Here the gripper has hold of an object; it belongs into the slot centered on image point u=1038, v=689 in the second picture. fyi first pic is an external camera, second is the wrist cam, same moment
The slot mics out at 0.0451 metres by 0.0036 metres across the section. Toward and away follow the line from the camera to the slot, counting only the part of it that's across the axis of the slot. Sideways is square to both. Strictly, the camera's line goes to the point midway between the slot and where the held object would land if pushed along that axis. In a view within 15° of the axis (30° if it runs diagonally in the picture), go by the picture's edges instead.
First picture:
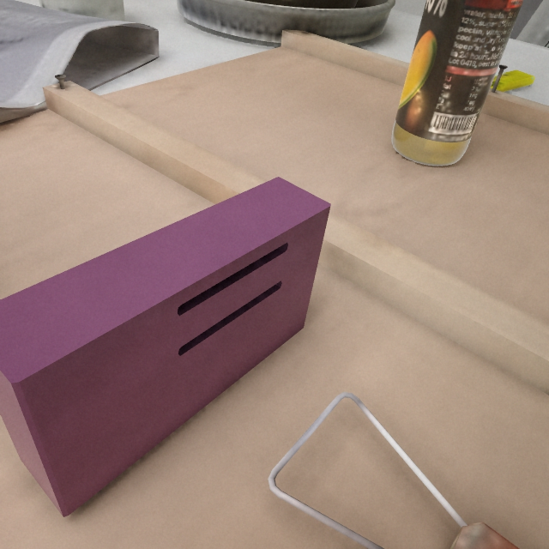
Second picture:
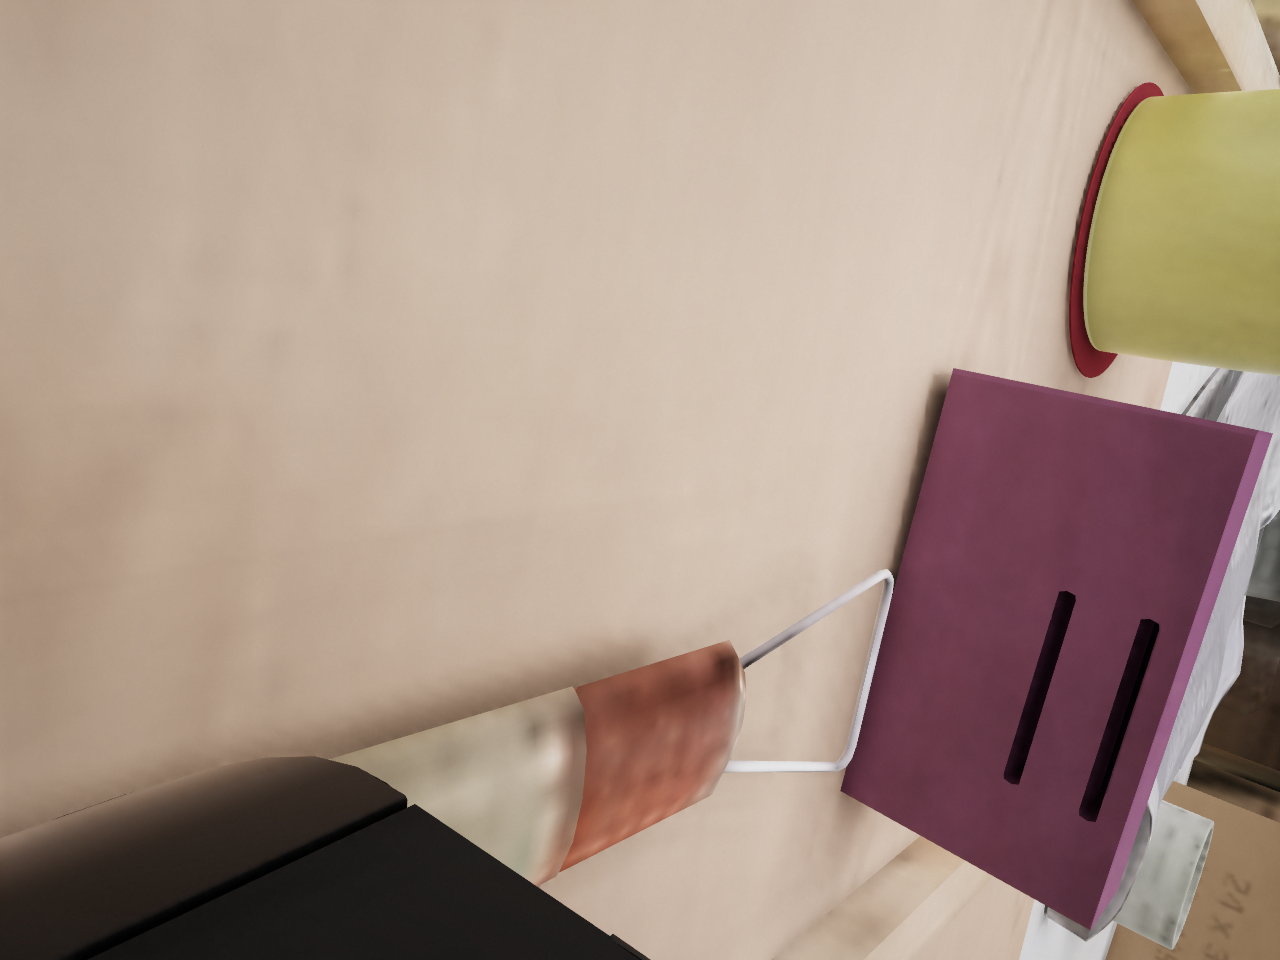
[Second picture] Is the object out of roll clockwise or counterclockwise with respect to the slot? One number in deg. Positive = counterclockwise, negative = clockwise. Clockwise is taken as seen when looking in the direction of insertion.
0.6

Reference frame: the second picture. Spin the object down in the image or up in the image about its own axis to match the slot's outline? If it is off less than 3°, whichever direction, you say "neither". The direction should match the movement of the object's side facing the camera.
neither

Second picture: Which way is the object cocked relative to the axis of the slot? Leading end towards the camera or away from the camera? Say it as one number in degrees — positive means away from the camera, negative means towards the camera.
-2.9

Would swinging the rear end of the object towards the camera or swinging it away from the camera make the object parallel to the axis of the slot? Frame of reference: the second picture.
Towards

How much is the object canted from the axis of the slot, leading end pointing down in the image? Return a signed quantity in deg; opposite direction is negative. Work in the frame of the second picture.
-0.9

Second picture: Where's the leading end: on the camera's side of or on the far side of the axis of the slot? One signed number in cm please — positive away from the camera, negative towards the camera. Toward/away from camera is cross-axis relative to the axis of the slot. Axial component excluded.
1.5

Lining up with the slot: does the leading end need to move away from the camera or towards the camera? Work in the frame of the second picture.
Towards
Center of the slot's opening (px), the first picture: (235, 315)
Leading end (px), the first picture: (306, 430)
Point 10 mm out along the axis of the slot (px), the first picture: (258, 332)
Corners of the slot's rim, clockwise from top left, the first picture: (178, 348), (282, 279), (281, 287), (178, 357)
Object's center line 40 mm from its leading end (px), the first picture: (424, 521)
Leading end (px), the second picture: (871, 667)
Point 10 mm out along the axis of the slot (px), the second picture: (1023, 698)
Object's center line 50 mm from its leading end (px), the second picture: (722, 732)
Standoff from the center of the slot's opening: 3.4 cm
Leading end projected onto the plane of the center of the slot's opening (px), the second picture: (938, 641)
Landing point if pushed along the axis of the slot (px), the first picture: (227, 365)
